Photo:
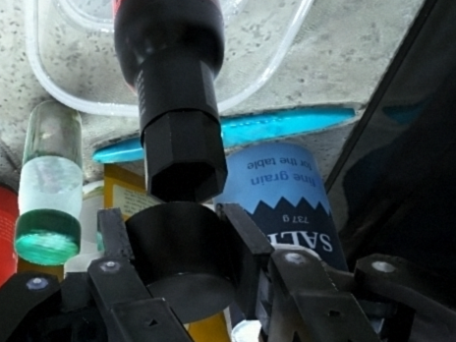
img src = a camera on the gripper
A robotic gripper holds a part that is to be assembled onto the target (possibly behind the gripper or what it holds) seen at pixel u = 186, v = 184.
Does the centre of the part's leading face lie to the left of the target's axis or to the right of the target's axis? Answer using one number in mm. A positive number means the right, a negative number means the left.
-7.8
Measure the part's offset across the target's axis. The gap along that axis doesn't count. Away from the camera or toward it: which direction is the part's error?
Toward the camera.
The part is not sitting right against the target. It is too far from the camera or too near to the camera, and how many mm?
Too near to the camera, by 2.1 mm.
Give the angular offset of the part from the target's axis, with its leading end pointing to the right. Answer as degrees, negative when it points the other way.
-5.2
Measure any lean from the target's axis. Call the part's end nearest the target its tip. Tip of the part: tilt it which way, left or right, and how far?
5.2° to the right
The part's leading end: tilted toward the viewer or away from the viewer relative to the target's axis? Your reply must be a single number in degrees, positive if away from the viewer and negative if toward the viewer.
4.2
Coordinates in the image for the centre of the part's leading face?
[167, 234]
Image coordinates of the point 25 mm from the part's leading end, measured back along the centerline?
[180, 301]
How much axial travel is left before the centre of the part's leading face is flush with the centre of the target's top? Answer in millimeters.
20.9 mm
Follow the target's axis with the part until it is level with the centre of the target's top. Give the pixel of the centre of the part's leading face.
[163, 183]
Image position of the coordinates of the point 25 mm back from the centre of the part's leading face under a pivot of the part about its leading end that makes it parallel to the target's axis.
[173, 304]
